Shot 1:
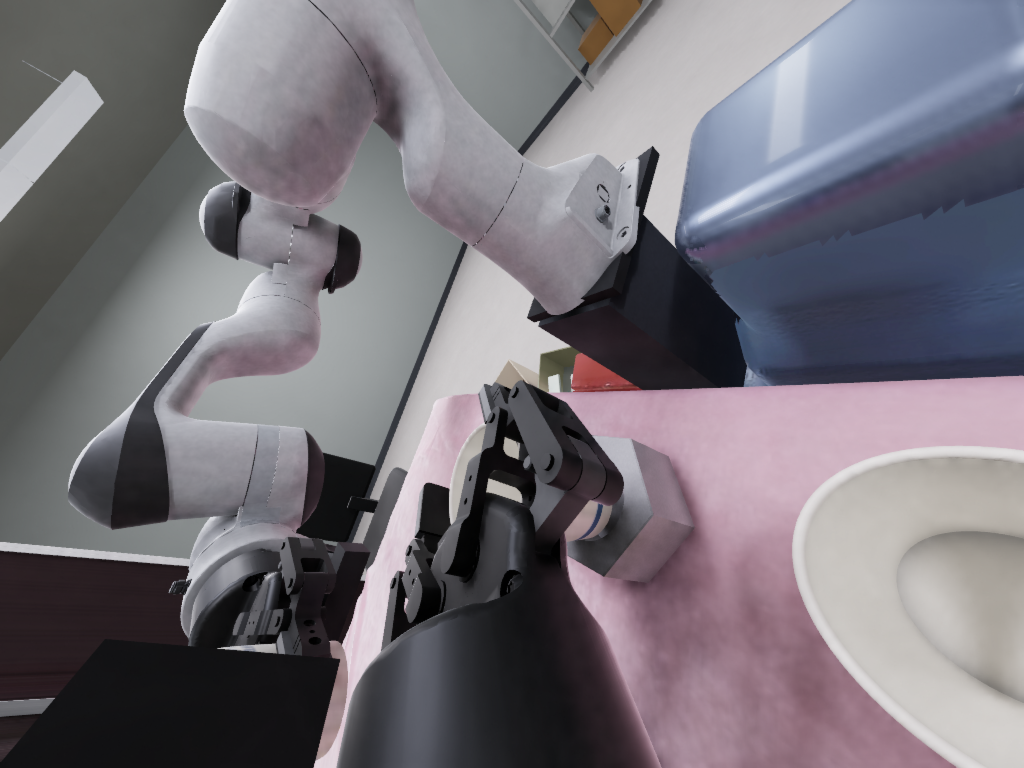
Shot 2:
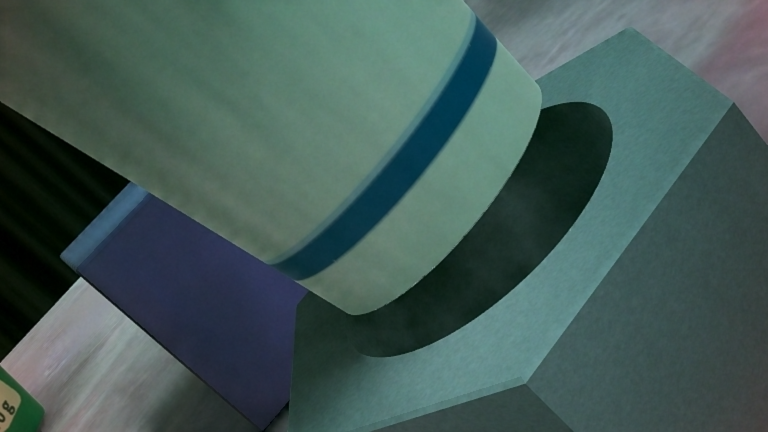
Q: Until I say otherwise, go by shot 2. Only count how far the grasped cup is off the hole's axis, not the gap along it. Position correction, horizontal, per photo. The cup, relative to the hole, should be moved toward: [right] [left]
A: Right
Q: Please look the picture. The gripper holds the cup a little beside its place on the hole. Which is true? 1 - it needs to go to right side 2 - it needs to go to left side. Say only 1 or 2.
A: 1
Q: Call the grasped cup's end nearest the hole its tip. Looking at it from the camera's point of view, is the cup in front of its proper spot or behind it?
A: behind
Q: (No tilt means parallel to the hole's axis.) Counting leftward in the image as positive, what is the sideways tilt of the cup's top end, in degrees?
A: 6°
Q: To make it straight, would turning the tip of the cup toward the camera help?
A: No
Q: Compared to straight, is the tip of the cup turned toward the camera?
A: Yes
